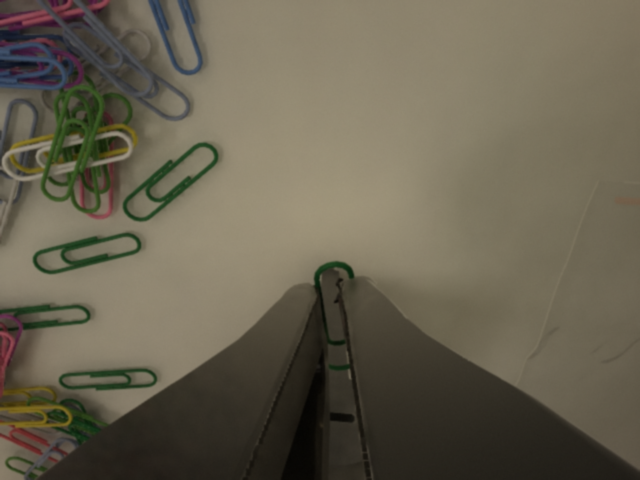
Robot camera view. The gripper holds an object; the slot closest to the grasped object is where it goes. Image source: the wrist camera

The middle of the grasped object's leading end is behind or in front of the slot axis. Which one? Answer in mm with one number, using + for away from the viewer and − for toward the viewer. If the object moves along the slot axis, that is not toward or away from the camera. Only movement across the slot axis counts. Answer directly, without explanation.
1.8
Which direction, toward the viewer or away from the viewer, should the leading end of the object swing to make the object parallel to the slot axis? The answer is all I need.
Toward
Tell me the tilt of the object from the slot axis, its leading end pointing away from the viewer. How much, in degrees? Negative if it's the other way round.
11
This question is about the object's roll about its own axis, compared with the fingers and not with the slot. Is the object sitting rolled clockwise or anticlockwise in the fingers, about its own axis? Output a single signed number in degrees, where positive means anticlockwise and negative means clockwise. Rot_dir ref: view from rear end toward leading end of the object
6
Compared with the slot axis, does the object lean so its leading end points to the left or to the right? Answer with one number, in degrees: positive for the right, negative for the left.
12
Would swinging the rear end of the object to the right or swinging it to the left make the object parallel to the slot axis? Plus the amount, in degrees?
Right, 12°
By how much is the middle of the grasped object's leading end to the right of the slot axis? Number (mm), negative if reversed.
0.1
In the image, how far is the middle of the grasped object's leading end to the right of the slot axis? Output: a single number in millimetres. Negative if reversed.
0.1
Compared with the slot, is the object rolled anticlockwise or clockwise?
Anticlockwise
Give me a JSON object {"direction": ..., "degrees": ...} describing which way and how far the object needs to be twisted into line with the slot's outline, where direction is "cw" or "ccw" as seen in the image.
{"direction": "cw", "degrees": 8}
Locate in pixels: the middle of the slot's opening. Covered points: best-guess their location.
(333, 416)
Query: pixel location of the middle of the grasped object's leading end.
(343, 369)
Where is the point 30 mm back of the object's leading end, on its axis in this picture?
(329, 268)
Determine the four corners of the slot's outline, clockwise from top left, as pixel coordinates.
(311, 410), (354, 414), (354, 423), (311, 419)
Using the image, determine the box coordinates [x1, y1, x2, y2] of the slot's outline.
[311, 410, 354, 423]
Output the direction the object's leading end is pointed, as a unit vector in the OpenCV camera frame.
[0.11, 0.71, 0.69]
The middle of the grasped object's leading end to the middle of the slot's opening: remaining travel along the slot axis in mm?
12.7 mm
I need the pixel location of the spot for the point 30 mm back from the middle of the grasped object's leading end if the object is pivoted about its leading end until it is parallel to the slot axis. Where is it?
(369, 251)
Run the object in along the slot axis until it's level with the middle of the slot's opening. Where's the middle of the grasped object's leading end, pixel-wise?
(334, 410)
